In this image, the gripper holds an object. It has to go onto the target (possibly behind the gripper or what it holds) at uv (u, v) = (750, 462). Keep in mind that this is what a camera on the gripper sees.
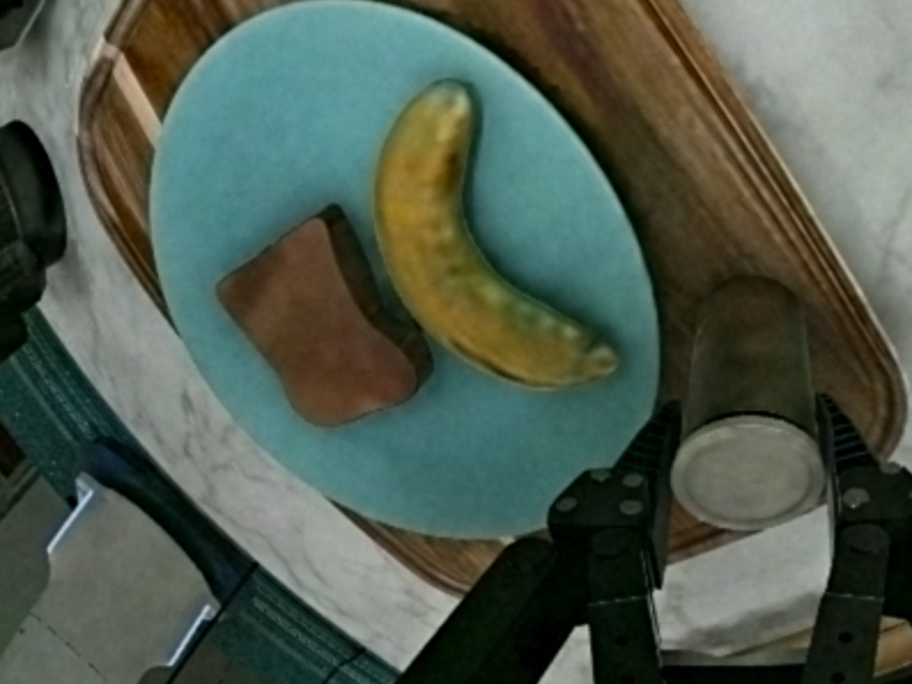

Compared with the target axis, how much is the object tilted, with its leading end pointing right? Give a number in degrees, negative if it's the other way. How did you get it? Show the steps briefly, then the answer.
Leading end at (748, 470)
10 mm back along its center line: (748, 497)
If it were straight, that would be at (748, 496)
The difference has a component of 0.0 px left
At about 3.77 px/mm, that's 0.0 / 3.77 = 0.0 mm
Its tail end leans asin(0.0 / 10) = 0° that way
So: 0
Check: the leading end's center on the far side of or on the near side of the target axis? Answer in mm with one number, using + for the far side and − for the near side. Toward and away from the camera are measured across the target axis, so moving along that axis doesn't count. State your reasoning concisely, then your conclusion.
Leading end at (748, 470), target at (750, 462)
Gap along the axis ≈ 2.8 mm
Pushed straight on, it lands at (748, 463)
Its miss has a component of 1.3 px to the far side
Scale that way ≈ 2.54 px/mm
Offset = 1.3 / 2.54 = 0.5 mm
So: 0.5
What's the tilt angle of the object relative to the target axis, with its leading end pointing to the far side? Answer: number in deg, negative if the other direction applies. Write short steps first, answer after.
If it were straight, the object would be seen about 44° from end-on
It's seen about 46° from end-on
Its tail end leans 46 - 44 = 2° to the far side, so its leading end points to the near side
So: -2
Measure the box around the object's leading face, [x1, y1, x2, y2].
[673, 414, 823, 518]
